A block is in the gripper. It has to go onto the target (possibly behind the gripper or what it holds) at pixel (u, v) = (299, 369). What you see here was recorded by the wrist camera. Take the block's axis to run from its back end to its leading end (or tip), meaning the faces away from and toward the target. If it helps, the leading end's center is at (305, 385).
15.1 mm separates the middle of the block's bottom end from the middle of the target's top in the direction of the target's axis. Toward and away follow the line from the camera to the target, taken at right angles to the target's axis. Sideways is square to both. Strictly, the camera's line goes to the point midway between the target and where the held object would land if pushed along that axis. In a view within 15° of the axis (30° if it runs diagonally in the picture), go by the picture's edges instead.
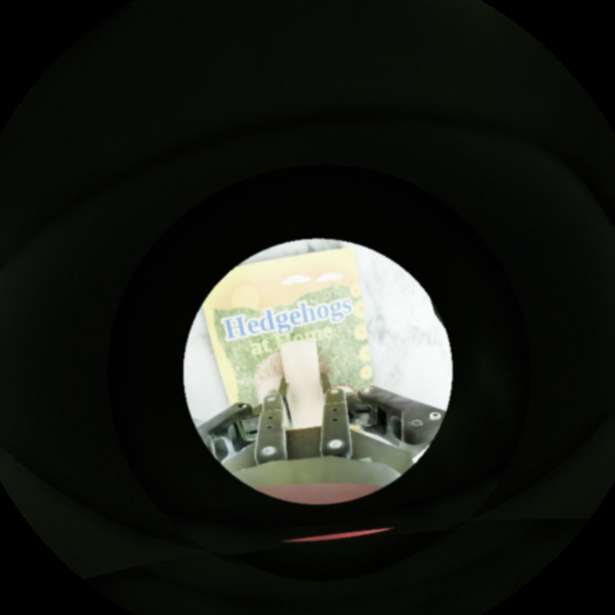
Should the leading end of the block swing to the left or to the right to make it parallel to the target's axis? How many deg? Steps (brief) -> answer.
Leading end at (305, 385)
10 mm back along its center line: (305, 390)
If it were straight, that would be at (307, 390)
The difference has a component of 2.5 px to the left
At about 1.33 px/mm, that's 2.5 / 1.33 = 1.9 mm
Its back end leans asin(1.9 / 10) = 11° that way, so its leading end points to the right
Final answer: 11° left

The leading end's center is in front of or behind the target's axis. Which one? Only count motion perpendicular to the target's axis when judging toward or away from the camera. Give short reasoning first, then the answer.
Leading end at (305, 385), target at (299, 369)
Gap along the axis ≈ 15.1 mm
Pushed straight on, it lands at (301, 378)
Its miss has a component of 8.6 px away from the viewer
Scale that way ≈ 1.09 px/mm
Offset = 8.6 / 1.09 = 7.9 mm
Final answer: Behind

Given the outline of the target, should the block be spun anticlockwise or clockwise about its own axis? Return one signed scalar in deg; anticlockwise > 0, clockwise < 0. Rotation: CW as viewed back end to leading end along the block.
4
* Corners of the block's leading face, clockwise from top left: (282, 341), (315, 337), (325, 423), (296, 426)
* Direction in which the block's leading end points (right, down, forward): [-0.01, -0.09, 1.00]
